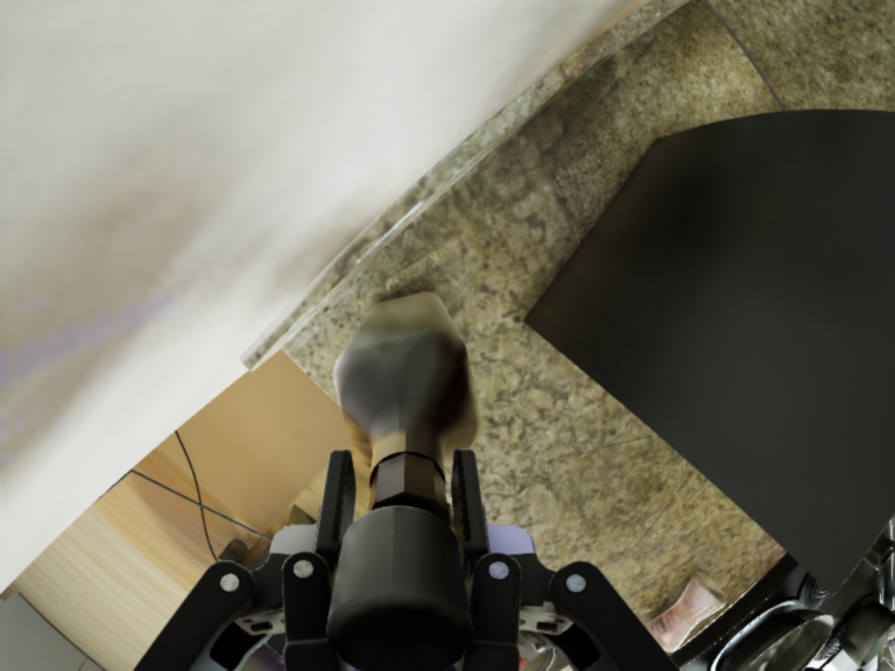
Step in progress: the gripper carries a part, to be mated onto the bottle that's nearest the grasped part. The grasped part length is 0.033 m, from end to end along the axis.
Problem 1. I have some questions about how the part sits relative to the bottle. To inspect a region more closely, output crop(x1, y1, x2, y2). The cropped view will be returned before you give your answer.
crop(260, 391, 540, 671)
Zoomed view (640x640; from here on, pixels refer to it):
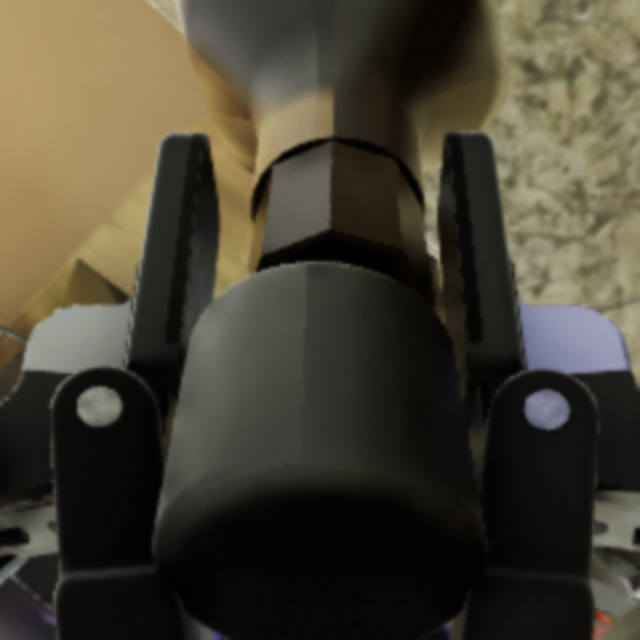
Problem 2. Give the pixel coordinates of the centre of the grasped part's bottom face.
(321, 362)
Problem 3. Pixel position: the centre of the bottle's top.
(337, 308)
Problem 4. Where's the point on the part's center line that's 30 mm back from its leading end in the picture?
(320, 555)
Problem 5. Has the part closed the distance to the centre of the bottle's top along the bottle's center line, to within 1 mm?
No
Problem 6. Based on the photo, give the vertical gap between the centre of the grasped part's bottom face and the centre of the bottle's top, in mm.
16.4 mm
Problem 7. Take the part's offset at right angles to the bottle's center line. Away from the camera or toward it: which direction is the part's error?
Toward the camera.
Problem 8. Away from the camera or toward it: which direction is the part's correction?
Away from the camera.
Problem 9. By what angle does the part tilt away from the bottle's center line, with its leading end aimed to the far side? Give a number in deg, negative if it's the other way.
0
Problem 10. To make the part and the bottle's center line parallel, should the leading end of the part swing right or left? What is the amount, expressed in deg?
0°
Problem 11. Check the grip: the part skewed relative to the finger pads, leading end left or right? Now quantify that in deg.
0°
